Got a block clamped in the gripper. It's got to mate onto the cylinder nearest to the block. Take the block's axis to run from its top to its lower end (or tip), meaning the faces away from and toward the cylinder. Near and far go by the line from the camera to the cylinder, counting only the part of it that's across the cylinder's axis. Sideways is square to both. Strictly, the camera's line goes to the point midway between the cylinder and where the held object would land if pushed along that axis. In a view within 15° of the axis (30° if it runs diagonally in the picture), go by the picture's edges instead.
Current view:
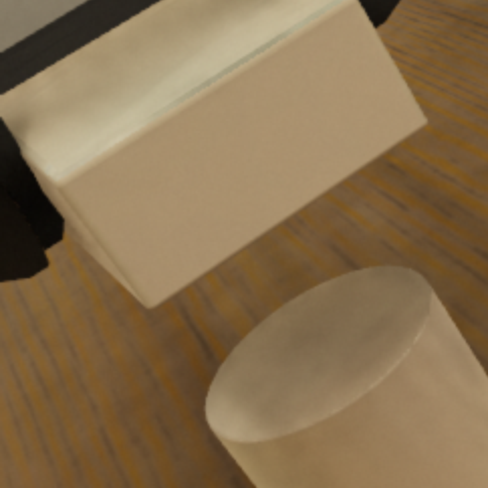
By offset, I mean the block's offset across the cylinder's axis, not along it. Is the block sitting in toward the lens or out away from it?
out

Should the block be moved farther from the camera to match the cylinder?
No

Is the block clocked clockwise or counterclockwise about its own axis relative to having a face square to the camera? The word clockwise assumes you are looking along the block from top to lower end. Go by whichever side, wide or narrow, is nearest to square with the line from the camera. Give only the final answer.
counterclockwise

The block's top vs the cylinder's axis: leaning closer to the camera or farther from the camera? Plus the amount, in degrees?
5° farther

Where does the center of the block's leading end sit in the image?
[211, 173]

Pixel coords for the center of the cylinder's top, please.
[316, 347]

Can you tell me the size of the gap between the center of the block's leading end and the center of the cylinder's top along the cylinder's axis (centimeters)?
2.38

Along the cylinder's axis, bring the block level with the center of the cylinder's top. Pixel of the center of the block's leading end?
[323, 336]

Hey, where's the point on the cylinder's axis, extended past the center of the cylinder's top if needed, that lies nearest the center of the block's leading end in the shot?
[203, 182]

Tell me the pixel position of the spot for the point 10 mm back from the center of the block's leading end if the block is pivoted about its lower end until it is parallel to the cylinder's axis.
[160, 97]
